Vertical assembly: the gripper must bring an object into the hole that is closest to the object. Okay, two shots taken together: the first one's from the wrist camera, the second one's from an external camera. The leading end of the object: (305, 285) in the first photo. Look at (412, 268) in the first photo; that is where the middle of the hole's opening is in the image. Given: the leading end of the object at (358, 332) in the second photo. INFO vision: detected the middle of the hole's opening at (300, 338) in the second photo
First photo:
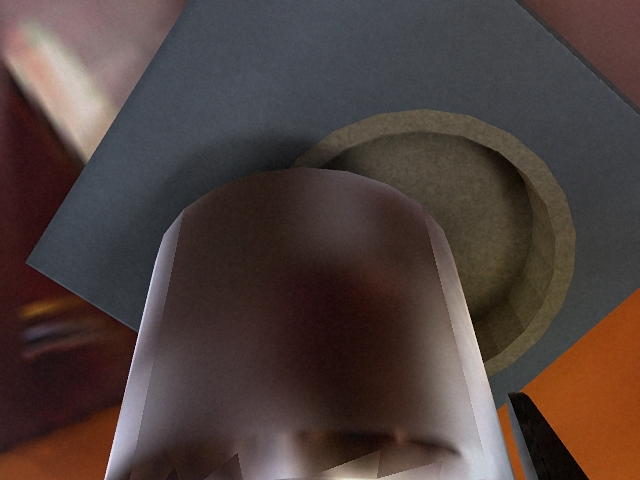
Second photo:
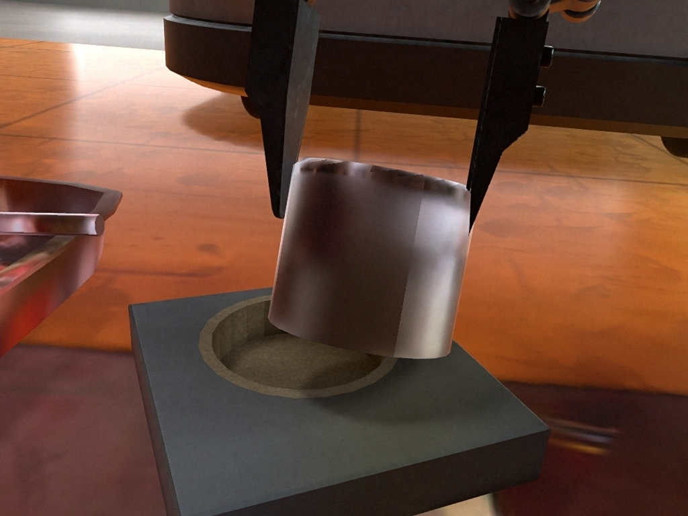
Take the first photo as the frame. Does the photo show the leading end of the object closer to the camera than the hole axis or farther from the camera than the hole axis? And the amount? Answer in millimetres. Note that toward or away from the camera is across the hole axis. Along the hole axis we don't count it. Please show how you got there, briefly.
The first photo: leading end at (305, 285), hole at (412, 268)
The second photo: leading end at (358, 332), hole at (300, 338)
Let g be the gap along the axis, d the offset away from the first photo's camera, and s the offset to the right in the first photo
s ≈ -20.0 mm
In the first photo it looks -1.4 mm out along the axis: 0.46 g + 0.87 d + 0.17 s = -1.4
In the second photo it looks 2.2 mm out along the axis: 0.86 g + 0.45 d + 0.23 s = 2.2
Solving: g = 9.3 mm, d = -2.6 mm
So: closer, 2.6 mm
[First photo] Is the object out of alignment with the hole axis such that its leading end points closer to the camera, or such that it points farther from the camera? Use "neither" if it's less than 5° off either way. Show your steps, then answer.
Leading end at (305, 285)
30 mm back along its center line: (308, 442)
If it were straight, that would be at (293, 393)
The difference has a component of 59.3 px farther from the camera
At about 5.76 px/mm, that's 59.3 / 5.76 = 10.3 mm
Its tail end leans asin(10.3 / 30) = 20° that way, so its leading end points closer to the camera
So: closer
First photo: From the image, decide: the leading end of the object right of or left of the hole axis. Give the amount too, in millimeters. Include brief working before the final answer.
Leading end at (305, 285), hole at (412, 268)
Gap along the axis ≈ 9.3 mm
Pushed straight in, it lands at (308, 263)
Its miss has a component of 103.3 px left
Scale that way ≈ 5.15 px/mm
Offset = 103.3 / 5.15 = 20.1 mm
So: left, 20.1 mm
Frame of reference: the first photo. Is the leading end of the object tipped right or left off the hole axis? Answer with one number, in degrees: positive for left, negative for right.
2
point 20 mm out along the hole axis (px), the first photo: (426, 323)
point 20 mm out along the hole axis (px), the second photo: (303, 279)
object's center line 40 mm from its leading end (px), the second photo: (383, 195)
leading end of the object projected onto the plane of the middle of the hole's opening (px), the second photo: (356, 359)
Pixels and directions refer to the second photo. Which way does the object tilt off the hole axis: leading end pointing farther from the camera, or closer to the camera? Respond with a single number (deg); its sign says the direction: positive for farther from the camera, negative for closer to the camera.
-19
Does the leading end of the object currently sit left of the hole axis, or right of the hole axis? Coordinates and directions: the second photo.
right
